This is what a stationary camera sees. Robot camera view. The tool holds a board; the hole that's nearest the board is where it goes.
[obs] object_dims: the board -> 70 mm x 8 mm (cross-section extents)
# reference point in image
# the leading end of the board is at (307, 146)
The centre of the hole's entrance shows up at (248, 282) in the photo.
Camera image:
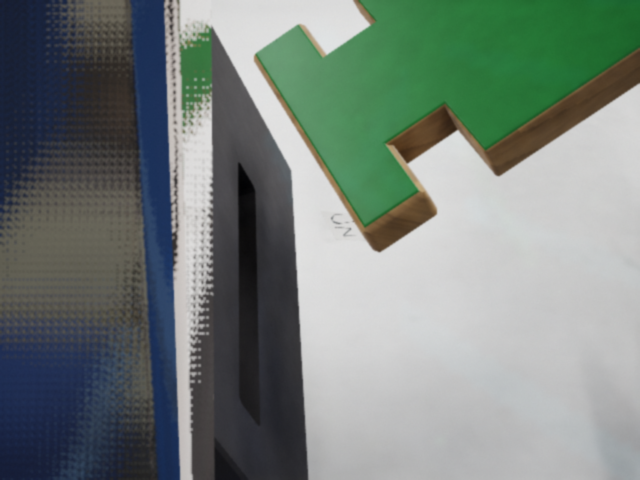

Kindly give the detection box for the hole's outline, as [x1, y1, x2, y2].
[238, 159, 260, 428]
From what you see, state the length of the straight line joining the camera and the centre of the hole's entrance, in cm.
25.3 cm
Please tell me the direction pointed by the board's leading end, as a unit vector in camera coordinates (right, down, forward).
[-0.83, 0.55, 0.06]
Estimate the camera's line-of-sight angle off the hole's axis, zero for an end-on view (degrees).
73.2°
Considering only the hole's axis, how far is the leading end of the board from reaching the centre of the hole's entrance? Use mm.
26.1 mm
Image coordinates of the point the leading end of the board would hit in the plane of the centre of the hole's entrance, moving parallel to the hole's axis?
(191, 184)
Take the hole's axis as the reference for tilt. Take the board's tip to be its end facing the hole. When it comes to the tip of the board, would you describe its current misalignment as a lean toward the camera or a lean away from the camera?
Toward
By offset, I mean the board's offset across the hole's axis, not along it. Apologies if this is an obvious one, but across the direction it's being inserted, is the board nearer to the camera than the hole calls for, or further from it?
nearer
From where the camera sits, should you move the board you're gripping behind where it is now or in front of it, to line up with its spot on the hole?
Behind
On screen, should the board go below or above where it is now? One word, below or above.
below
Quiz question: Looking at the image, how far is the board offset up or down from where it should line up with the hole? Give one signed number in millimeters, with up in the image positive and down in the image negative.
+24.0 mm
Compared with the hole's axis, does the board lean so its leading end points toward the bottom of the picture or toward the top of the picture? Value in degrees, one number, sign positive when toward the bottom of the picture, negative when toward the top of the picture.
16.2
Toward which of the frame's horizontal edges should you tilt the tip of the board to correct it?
Toward the top edge
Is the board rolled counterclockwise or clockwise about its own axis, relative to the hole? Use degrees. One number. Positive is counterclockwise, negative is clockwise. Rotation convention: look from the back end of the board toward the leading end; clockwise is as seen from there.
0.3
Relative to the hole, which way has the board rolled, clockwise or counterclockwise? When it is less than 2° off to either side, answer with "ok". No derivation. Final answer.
ok
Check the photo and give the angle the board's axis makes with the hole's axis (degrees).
18.7°
